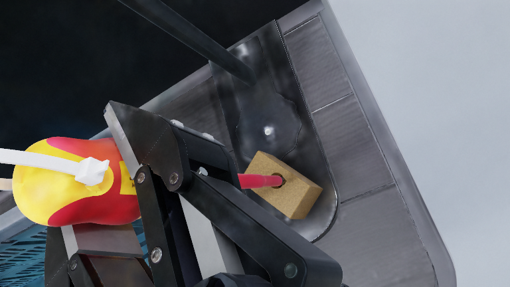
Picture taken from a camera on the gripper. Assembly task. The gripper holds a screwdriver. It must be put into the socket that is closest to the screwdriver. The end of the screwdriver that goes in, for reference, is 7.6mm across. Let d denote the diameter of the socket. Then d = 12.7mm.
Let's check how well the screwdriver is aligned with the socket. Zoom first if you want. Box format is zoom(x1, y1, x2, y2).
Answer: zoom(230, 130, 330, 230)
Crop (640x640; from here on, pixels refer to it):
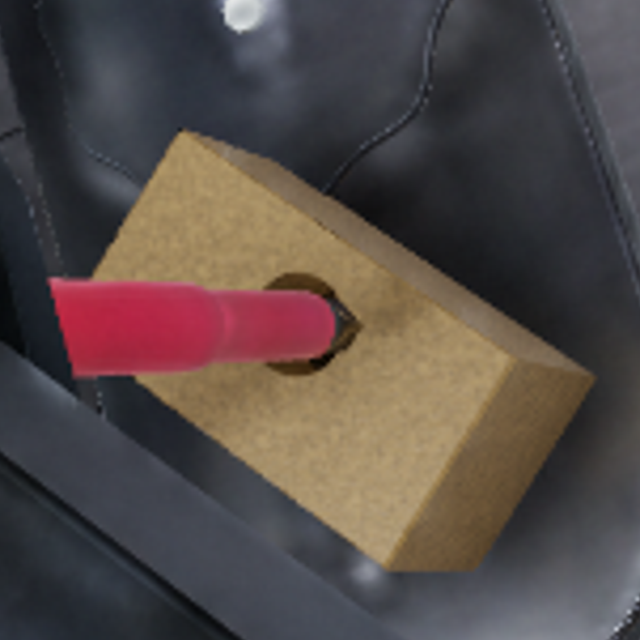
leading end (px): (358, 326)
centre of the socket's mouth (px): (296, 324)
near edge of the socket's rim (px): (344, 335)
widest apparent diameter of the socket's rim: 105 px
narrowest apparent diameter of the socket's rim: 94 px
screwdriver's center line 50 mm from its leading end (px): (173, 329)
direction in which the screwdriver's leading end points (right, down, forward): [0.44, 0.08, 0.89]
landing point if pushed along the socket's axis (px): (360, 326)
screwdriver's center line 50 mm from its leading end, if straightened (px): (174, 283)
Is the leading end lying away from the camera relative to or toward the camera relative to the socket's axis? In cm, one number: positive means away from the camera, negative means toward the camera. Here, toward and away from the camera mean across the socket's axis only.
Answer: -0.8
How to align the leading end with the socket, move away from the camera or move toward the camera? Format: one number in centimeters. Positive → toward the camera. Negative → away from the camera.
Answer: -0.8
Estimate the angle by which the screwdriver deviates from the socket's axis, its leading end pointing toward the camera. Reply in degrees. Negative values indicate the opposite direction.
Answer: -1
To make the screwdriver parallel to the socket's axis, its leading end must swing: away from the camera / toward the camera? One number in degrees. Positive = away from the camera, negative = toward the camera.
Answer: -1
